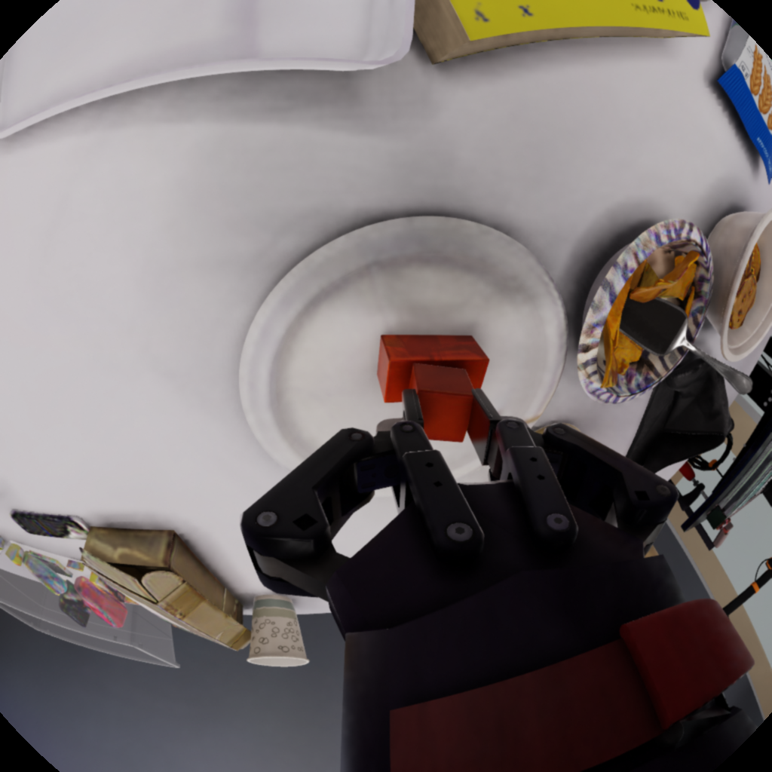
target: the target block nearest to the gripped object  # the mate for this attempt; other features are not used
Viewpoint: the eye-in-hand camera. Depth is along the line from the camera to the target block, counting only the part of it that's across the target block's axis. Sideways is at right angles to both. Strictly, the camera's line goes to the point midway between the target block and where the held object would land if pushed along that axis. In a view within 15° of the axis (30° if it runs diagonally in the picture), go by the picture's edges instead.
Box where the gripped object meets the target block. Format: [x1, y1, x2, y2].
[330, 290, 550, 510]
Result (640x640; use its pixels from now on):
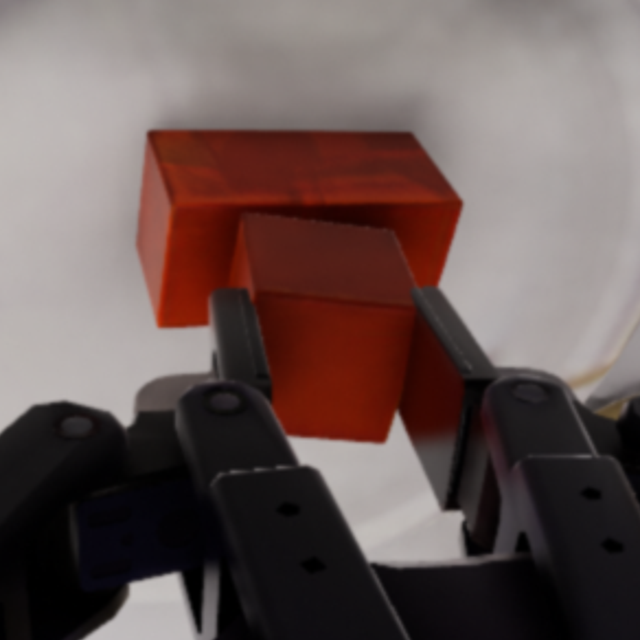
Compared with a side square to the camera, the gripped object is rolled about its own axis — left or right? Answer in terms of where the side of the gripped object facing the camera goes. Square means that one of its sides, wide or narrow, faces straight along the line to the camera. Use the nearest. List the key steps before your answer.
Across its leading end, its midline runs from (228, 278) to (377, 294)
Square to the camera, that would run from (230, 304) to (378, 268)
So it's rolled about 23° right
Answer: right
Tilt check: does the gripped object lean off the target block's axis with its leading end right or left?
right
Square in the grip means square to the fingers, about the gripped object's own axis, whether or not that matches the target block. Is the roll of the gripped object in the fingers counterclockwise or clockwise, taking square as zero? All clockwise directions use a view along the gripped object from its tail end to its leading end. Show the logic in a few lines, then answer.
Across its leading end, its midline runs from (228, 278) to (377, 294)
Square in the fingers, that would run from (227, 286) to (378, 287)
So it's rolled about 7° clockwise
Answer: clockwise
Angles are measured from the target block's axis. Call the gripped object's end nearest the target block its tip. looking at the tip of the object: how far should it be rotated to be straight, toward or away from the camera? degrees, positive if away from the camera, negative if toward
-11°
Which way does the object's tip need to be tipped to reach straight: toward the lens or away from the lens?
Toward the lens, by 11°.
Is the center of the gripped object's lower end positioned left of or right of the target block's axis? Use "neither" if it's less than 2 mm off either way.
left
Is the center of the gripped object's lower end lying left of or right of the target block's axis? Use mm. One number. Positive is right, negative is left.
-3.2
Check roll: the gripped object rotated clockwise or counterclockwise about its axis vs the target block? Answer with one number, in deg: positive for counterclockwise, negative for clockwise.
-3
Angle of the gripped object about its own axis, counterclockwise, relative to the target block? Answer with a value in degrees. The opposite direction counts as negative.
-3
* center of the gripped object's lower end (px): (304, 286)
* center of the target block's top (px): (312, 266)
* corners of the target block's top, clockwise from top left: (171, 204), (466, 201), (430, 317), (156, 331)
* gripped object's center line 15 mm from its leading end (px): (314, 330)
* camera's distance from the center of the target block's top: 19.6 cm
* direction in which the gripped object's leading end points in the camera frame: [-0.01, -0.51, 0.86]
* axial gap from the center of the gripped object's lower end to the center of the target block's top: 4.9 mm
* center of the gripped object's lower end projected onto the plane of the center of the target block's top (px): (296, 270)
